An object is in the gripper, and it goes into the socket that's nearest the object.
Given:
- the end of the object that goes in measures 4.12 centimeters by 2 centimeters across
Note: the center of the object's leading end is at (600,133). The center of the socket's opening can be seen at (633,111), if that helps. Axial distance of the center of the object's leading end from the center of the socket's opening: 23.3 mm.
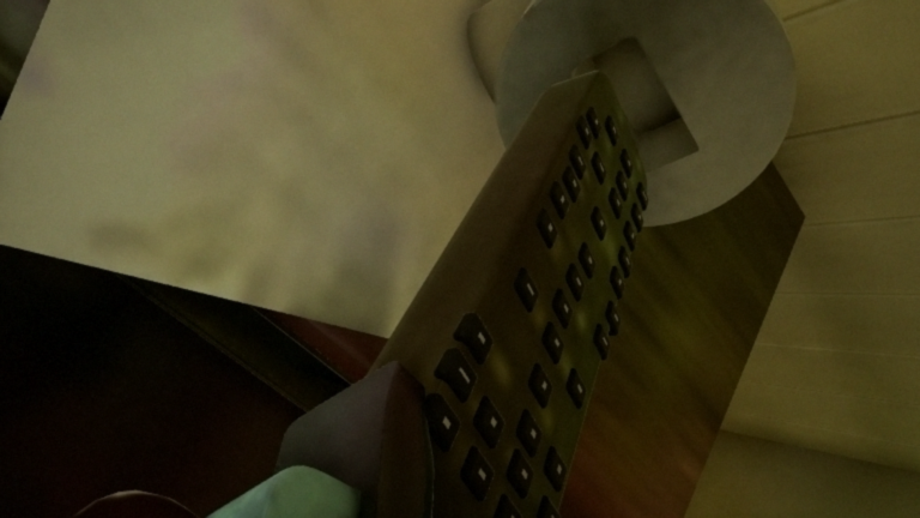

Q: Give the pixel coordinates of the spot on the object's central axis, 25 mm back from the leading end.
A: (580,179)
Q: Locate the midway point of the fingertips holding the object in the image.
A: (447,486)
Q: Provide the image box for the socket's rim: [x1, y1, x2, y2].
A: [573, 37, 697, 173]
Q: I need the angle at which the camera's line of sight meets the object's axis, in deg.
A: 31.0
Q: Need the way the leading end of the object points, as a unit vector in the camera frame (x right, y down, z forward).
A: [0.37, -0.63, 0.68]
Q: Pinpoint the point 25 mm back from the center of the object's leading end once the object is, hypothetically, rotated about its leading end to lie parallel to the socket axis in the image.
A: (589,178)
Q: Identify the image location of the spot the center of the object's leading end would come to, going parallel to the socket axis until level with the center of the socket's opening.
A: (608,98)
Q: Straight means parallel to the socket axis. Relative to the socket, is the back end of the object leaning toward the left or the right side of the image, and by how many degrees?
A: Toward the left side, 5.1 degrees
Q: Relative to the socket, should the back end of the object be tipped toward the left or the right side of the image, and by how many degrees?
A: Toward the right side, 5.1 degrees
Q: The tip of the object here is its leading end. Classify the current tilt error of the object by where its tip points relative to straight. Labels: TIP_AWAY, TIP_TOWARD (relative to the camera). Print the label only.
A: TIP_TOWARD
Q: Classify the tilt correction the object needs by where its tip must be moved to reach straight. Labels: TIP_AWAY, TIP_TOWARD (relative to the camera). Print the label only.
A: TIP_AWAY
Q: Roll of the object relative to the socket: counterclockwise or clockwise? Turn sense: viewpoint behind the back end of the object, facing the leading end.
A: clockwise
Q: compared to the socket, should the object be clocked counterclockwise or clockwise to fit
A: counterclockwise
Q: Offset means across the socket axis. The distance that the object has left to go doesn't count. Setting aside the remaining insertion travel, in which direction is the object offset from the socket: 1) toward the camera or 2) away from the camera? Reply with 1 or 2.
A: 1
